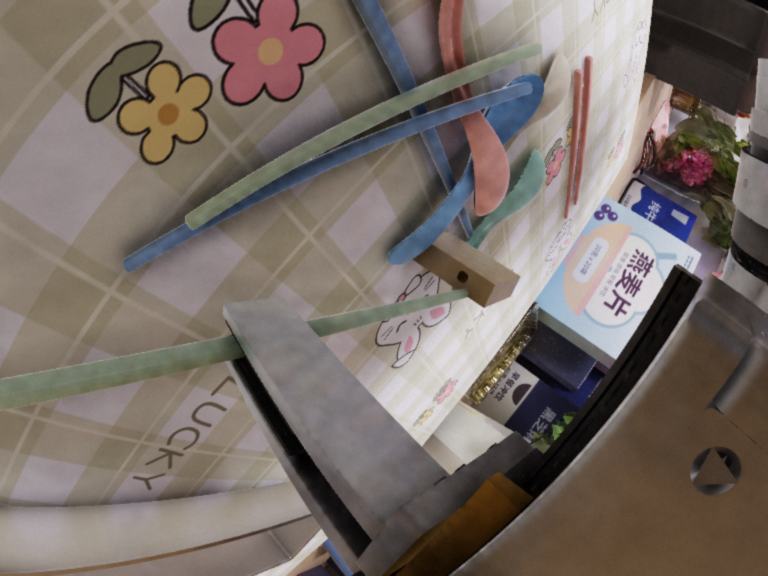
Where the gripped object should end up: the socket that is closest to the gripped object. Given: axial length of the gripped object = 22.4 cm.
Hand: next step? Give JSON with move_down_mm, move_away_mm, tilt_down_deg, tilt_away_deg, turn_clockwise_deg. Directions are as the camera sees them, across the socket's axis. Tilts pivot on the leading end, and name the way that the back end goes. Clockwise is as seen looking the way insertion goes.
{"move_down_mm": -9.1, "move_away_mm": 0.1, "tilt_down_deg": 2, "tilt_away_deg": -3, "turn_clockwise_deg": 0}
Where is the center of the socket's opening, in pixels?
(462, 276)
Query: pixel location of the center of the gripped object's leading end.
(465, 293)
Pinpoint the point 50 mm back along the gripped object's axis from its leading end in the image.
(406, 307)
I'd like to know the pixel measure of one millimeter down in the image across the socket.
1.8
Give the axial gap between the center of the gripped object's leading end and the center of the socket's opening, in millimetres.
2.3 mm
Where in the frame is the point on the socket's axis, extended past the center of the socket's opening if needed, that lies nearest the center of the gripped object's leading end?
(460, 277)
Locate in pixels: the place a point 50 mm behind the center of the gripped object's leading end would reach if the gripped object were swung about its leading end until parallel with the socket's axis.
(411, 309)
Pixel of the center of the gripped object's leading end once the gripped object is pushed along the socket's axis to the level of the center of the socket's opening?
(467, 292)
